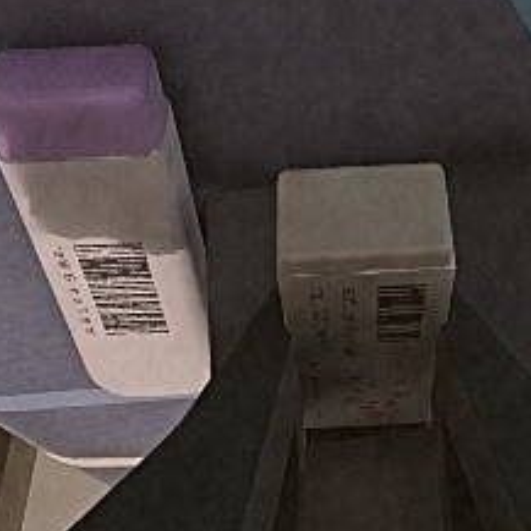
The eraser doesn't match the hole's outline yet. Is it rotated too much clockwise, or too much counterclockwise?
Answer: It's rotated too much clockwise.
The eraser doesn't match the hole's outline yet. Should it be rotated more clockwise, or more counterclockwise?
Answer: It should be rotated more counterclockwise.
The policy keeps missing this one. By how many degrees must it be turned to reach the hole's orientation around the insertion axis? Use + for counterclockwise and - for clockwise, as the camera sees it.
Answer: 5°
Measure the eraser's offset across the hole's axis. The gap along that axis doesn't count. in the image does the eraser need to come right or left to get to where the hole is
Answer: right
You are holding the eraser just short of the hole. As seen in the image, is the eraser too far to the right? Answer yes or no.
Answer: No
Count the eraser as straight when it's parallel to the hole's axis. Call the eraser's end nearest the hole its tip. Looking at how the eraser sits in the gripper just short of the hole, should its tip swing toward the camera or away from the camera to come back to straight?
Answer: Its tip should swing 8° toward the camera.
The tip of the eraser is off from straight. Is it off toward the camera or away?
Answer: away
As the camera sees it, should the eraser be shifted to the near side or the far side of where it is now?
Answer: the far side
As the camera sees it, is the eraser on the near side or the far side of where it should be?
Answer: the near side
